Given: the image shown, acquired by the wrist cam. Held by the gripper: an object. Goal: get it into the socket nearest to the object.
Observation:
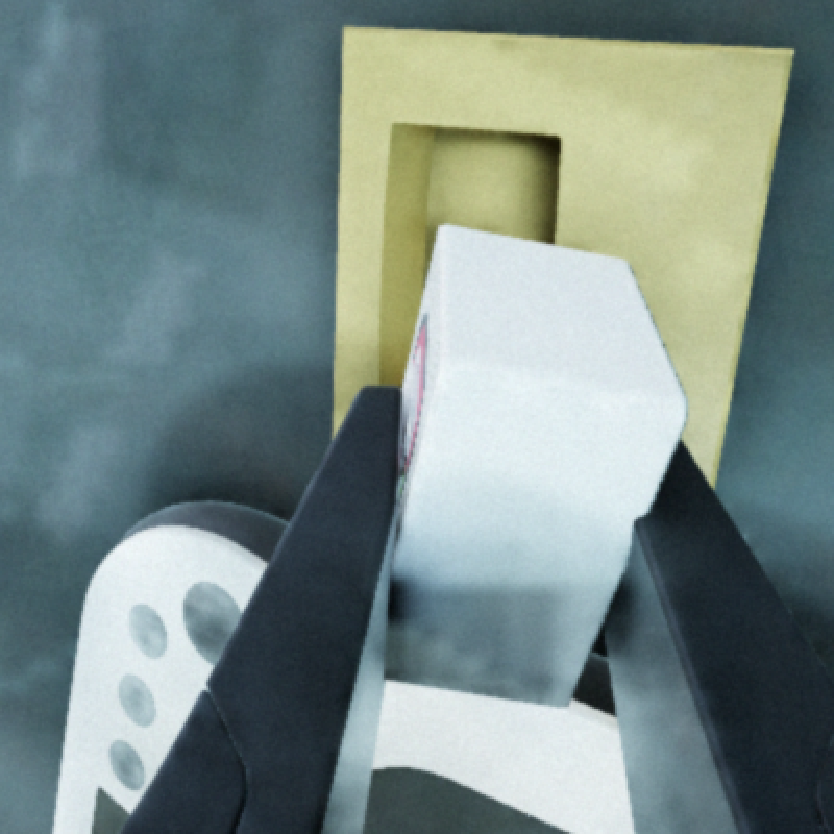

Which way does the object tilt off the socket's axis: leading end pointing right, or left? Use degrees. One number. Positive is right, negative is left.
-17
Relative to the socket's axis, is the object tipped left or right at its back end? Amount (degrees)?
Right, 17°
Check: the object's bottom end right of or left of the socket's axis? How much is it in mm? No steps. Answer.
Right, 7.2 mm
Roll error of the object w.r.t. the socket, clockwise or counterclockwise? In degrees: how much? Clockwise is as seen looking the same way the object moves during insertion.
Clockwise, 10°
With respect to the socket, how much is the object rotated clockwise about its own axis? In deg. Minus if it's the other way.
10
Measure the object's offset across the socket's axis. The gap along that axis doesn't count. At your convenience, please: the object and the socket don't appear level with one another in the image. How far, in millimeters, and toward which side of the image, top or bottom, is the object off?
Toward the bottom, 8.5 mm
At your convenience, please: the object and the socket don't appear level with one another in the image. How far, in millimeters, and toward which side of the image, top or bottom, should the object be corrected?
Toward the top, 8.5 mm
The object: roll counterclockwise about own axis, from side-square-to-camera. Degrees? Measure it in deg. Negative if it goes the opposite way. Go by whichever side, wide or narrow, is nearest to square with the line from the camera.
-19
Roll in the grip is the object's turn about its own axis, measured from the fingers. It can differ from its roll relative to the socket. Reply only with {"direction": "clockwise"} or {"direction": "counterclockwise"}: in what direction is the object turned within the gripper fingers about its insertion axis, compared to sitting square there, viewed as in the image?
{"direction": "clockwise"}
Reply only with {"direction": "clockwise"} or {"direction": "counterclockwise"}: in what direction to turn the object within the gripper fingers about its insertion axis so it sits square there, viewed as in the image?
{"direction": "counterclockwise"}
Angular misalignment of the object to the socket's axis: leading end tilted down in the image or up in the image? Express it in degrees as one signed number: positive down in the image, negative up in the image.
-12
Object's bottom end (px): [493, 382]
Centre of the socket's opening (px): [463, 281]
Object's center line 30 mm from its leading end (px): [509, 554]
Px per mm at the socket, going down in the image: 7.9
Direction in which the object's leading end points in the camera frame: [0.03, -0.52, 0.85]
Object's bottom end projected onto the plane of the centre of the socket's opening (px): [516, 352]
